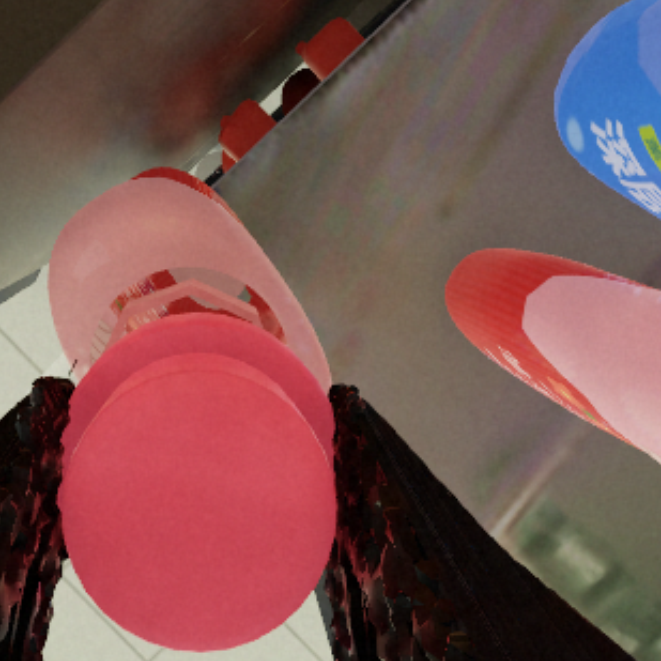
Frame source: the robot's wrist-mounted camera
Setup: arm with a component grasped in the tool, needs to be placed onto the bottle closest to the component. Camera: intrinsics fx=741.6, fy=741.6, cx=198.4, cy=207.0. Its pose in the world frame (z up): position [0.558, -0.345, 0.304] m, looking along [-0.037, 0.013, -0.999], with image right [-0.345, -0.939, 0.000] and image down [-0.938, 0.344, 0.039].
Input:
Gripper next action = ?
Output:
Swing the component's rear end 7° farther from the camera, pivoting on its leading end. Shift the component 1.8 mm left and 4.2 mm closer to the camera. Then slide it straight on.
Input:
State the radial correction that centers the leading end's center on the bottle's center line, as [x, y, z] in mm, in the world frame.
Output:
[4.6, 0.2, 0.0]
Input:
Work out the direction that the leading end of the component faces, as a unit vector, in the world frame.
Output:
[-0.12, 0.04, -0.99]
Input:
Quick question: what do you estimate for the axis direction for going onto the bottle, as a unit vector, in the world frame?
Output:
[0.00, 0.00, -1.00]
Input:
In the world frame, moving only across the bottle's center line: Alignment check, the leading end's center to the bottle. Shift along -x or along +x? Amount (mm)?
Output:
4.6 mm +x
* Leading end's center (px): (199, 447)
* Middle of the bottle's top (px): (188, 379)
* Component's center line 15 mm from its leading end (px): (199, 478)
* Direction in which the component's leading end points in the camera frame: [0.00, 0.09, 1.00]
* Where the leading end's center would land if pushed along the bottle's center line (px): (198, 406)
